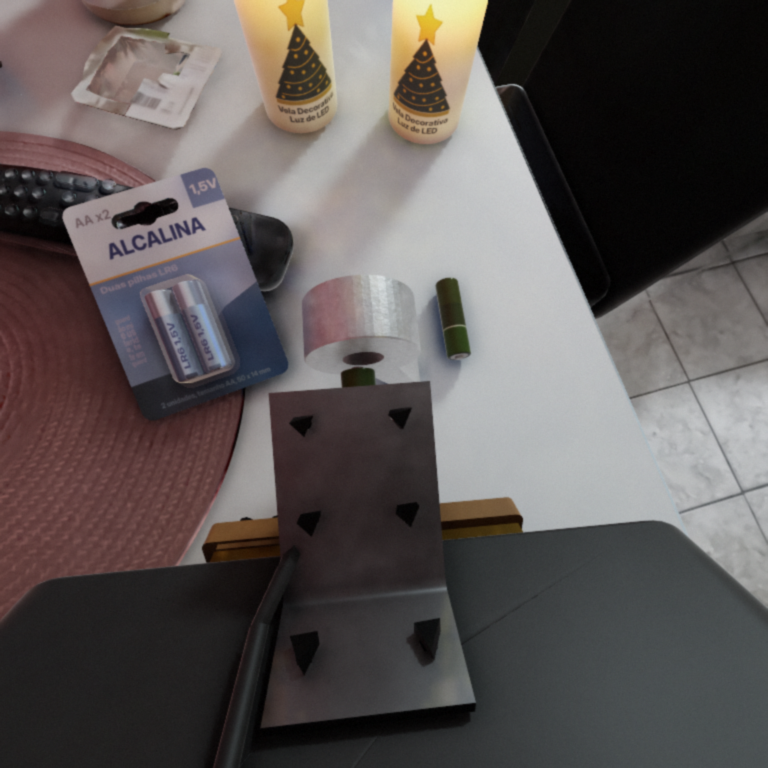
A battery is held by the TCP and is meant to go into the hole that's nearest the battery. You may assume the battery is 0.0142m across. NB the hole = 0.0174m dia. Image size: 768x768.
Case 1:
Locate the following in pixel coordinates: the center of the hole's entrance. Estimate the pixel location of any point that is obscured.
(363, 358)
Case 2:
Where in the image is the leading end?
(357, 367)
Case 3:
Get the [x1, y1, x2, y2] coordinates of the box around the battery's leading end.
[341, 364, 373, 370]
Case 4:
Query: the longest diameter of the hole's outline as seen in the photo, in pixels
42 px
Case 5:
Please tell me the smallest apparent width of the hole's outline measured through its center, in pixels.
13 px
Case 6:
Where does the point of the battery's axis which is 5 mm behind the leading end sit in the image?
(358, 379)
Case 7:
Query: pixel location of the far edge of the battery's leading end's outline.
(357, 370)
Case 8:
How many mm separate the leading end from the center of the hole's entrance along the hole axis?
4 mm
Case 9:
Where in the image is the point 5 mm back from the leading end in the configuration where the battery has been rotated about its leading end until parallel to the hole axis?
(358, 379)
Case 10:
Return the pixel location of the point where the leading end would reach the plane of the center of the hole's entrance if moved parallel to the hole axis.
(356, 359)
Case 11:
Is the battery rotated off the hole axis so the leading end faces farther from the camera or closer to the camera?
closer
